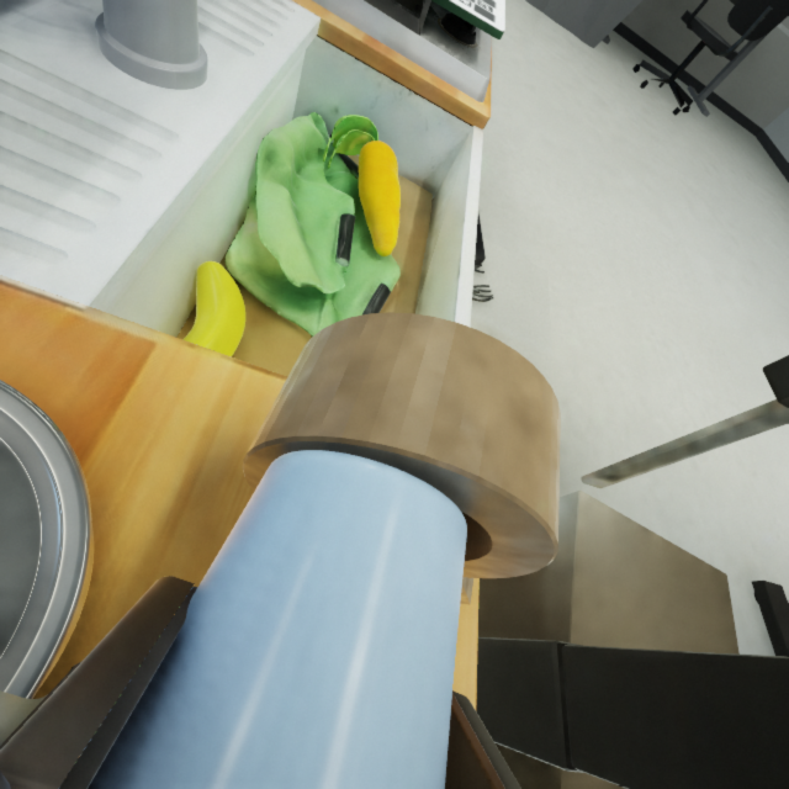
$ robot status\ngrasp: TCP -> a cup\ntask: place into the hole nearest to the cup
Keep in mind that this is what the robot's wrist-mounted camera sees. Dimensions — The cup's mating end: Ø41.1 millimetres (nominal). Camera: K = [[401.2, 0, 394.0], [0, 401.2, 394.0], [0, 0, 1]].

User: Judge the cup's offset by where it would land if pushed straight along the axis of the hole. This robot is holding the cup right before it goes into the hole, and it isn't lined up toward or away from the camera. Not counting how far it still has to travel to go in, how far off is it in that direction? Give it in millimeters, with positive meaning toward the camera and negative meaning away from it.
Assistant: +14 mm
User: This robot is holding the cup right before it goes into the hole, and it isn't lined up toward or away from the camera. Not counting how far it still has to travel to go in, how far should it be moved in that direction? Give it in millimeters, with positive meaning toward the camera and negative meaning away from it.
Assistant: -14 mm
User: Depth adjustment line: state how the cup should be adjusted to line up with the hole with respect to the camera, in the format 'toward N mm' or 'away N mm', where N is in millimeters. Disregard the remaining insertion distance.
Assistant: away 14 mm
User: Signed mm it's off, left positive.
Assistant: 6 mm
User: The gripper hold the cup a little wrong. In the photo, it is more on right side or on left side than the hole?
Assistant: Left side
